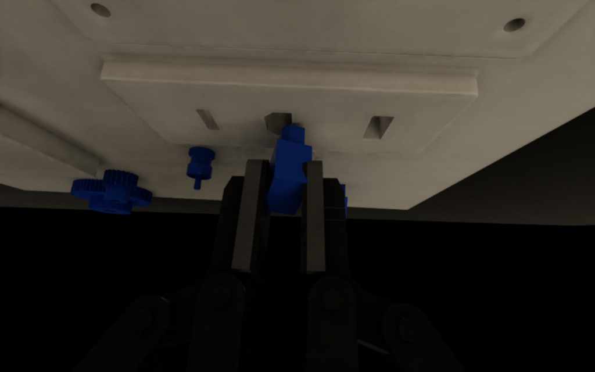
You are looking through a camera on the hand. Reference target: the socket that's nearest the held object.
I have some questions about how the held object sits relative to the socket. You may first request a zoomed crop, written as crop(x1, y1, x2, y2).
crop(200, 80, 350, 230)
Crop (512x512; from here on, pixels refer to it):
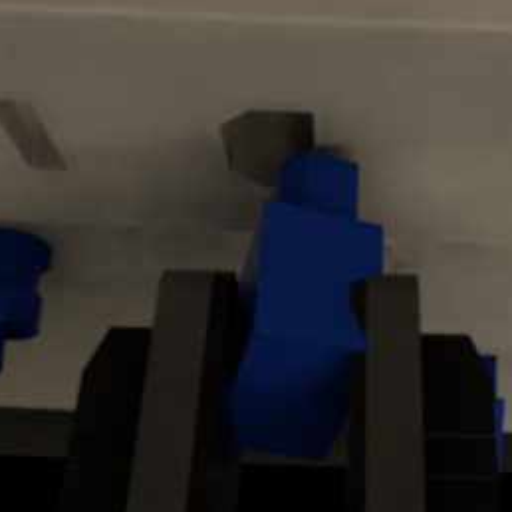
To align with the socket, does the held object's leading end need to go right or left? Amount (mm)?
left, 4.2 mm
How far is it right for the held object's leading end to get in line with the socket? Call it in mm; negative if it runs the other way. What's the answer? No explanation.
-4.2
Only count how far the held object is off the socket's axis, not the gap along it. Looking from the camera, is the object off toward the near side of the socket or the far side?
Far side
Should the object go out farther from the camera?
No
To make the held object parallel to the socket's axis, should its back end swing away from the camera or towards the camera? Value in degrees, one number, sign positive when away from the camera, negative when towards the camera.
20
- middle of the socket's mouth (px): [270, 153]
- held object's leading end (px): [303, 206]
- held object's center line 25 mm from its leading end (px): [291, 391]
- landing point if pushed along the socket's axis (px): [306, 162]
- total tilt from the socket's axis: 20°
